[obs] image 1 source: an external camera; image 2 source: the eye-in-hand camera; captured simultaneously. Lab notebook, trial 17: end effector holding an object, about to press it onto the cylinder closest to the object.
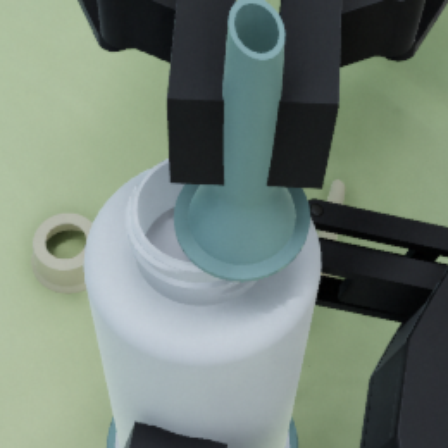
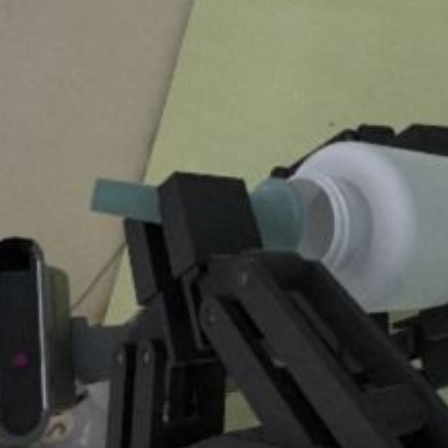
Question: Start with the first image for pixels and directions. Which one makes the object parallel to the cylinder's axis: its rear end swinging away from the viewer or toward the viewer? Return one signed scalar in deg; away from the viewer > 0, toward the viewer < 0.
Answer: 5.3

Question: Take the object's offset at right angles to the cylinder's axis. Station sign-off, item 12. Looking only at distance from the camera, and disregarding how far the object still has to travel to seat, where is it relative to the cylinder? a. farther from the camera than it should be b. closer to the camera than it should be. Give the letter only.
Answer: b

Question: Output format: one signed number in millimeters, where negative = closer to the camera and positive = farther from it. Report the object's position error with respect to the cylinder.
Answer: -4

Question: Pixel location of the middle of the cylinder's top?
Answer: (201, 206)

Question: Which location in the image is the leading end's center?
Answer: (241, 219)

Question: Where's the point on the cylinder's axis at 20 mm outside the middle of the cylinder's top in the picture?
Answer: (200, 128)

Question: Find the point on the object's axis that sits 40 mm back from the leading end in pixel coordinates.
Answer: (254, 63)

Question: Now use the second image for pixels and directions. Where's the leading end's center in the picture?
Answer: (272, 223)

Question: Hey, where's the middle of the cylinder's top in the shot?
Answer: (299, 223)

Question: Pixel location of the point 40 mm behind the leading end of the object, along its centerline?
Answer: (123, 198)

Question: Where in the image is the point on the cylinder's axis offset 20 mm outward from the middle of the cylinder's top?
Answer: (233, 219)

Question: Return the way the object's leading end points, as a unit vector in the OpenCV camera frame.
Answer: [0.79, 0.22, 0.58]

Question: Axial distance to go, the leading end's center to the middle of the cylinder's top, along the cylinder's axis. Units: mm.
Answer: 2 mm

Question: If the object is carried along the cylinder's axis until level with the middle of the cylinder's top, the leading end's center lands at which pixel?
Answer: (277, 223)

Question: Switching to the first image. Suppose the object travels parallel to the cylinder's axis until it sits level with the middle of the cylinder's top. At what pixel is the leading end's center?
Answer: (241, 225)

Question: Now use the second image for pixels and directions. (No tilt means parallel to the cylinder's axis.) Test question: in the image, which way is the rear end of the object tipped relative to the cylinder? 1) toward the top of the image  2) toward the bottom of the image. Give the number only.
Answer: 1

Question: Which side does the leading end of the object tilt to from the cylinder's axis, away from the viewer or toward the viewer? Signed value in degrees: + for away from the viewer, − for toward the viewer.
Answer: -3.2

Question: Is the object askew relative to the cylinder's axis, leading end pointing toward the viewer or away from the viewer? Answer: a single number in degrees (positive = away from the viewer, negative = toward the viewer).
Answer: -3.2
